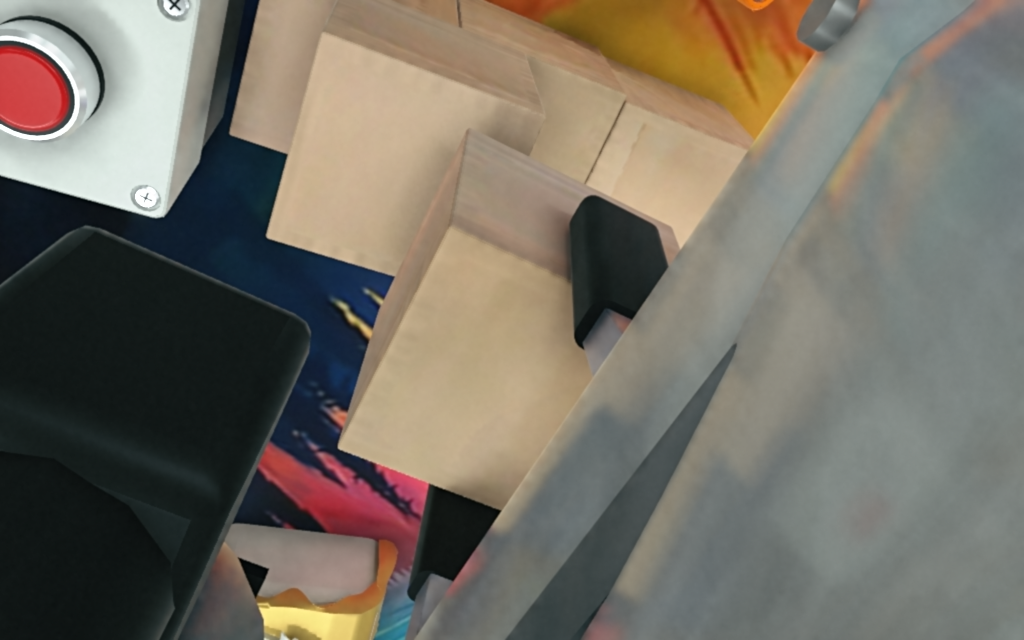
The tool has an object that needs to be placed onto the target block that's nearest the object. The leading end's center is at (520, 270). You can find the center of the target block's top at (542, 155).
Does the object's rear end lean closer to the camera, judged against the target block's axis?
yes
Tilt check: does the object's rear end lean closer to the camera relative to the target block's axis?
yes
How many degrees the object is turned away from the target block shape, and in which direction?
5° clockwise
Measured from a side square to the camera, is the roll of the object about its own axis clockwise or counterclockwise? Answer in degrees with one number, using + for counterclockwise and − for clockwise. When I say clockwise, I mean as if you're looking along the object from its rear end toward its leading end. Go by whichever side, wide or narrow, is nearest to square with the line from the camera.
-27
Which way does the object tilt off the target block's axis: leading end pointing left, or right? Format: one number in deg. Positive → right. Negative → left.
4
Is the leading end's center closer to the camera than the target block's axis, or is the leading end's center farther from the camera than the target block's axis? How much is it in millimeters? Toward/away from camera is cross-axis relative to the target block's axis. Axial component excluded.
farther, 0.2 mm
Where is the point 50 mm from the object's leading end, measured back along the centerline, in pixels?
(520, 378)
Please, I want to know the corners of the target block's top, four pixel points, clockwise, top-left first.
(525, 53), (629, 94), (556, 243), (461, 212)
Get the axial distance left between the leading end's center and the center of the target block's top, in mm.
71.7 mm
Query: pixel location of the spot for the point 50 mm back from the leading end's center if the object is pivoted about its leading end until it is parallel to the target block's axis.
(541, 386)
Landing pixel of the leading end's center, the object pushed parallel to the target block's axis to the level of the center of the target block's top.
(502, 165)
